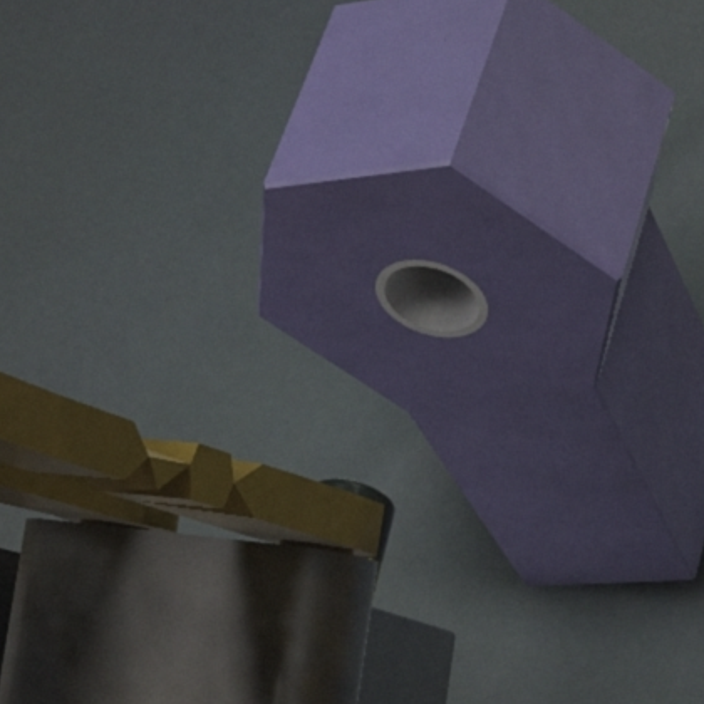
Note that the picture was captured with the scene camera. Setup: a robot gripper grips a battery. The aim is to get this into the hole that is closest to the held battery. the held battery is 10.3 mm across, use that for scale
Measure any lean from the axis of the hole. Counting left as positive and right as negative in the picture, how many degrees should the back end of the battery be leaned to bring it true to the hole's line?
4°
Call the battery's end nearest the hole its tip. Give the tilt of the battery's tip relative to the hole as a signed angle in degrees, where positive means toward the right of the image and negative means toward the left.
-4°
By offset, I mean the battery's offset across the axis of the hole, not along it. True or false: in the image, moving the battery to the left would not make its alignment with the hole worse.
False
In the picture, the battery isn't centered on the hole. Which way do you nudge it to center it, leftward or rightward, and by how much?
Rightward, 1.3 mm
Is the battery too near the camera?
No
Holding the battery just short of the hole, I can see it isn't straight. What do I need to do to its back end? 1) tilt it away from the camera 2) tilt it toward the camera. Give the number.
2
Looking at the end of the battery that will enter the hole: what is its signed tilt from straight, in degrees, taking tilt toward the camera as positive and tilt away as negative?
9°
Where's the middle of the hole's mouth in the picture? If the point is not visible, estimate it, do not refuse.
(431, 299)
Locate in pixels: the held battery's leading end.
(354, 490)
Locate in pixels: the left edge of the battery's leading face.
(311, 478)
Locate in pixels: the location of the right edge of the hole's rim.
(478, 315)
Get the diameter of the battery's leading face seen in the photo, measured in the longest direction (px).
89 px
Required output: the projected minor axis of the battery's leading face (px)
37 px
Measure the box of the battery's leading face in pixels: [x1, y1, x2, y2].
[310, 469, 397, 510]
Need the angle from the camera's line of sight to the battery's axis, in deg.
65°
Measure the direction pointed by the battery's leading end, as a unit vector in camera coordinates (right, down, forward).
[0.21, -0.88, 0.43]
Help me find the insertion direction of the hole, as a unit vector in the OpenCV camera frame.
[0.26, -0.79, 0.56]
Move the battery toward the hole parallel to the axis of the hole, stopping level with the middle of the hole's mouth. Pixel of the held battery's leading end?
(408, 333)
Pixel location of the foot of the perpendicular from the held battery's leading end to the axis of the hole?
(377, 457)
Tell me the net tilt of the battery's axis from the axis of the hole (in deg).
10°
